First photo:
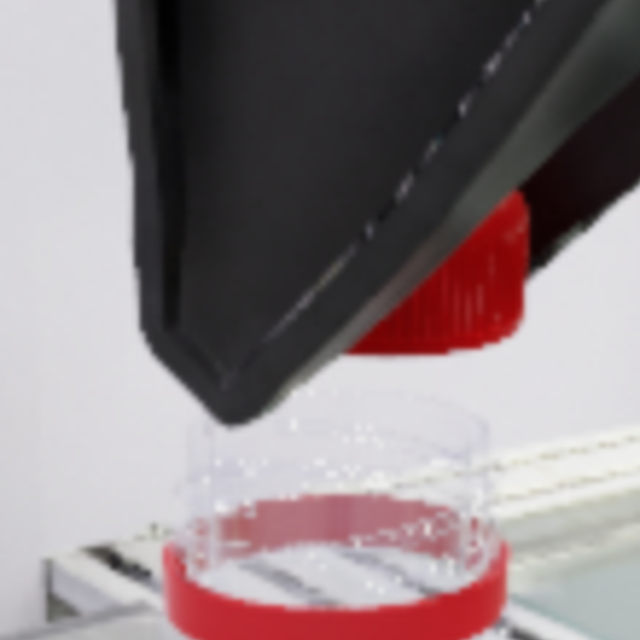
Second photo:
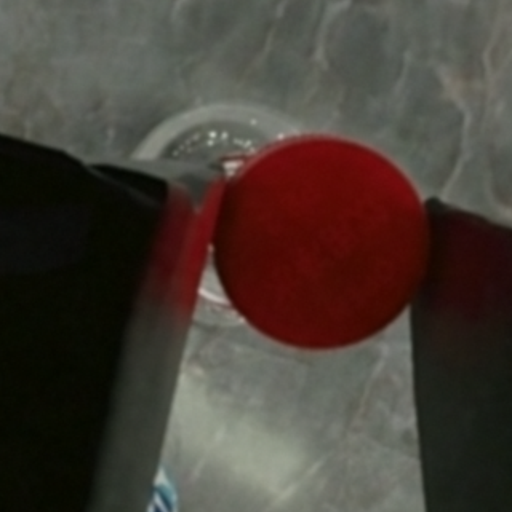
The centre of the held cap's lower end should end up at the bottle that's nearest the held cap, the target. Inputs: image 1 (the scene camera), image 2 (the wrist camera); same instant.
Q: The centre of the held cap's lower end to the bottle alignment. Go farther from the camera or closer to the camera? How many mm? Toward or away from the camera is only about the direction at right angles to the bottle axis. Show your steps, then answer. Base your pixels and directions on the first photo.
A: Leading end at (355, 304), bottle at (342, 427)
Gap along the axis ≈ 8.4 mm
Pushed straight on, it lands at (354, 398)
Its miss has a component of 29.3 px farther from the camera
Scale that way ≈ 3.39 px/mm
Offset = 29.3 / 3.39 = 8.6 mm
Final answer: closer, 8.6 mm
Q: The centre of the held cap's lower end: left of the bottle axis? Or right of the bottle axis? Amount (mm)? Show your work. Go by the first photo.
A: Leading end at (355, 304), bottle at (342, 427)
Gap along the axis ≈ 8.4 mm
Pushed straight on, it lands at (354, 398)
Its miss has a component of 11.1 px right
Scale that way ≈ 12.21 px/mm
Offset = 11.1 / 12.21 = 0.9 mm
Final answer: right, 0.9 mm
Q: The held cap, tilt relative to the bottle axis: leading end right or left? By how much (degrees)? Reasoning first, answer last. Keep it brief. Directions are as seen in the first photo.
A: Leading end at (355, 304)
10 mm back along its center line: (362, 192)
If it were straight, that would be at (357, 190)
The difference has a component of 4.4 px right
At about 12.28 px/mm, that's 4.4 / 12.28 = 0.4 mm
Its tail end leans asin(0.4 / 10) = 2° that way, so its leading end points left
Final answer: left, 2°
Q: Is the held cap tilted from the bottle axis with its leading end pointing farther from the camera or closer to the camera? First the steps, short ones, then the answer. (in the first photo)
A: If it were straight, the held cap would be seen about 76° from end-on
It's seen about 73° from end-on
Its tail end leans 76 - 73 = 3° closer to the camera, so its leading end points farther from the camera
Final answer: farther
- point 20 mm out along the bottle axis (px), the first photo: (346, 190)
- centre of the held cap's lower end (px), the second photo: (314, 234)
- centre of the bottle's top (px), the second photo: (250, 246)
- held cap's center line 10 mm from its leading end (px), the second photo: (324, 247)
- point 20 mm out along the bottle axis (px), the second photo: (261, 266)
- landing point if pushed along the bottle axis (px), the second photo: (304, 229)
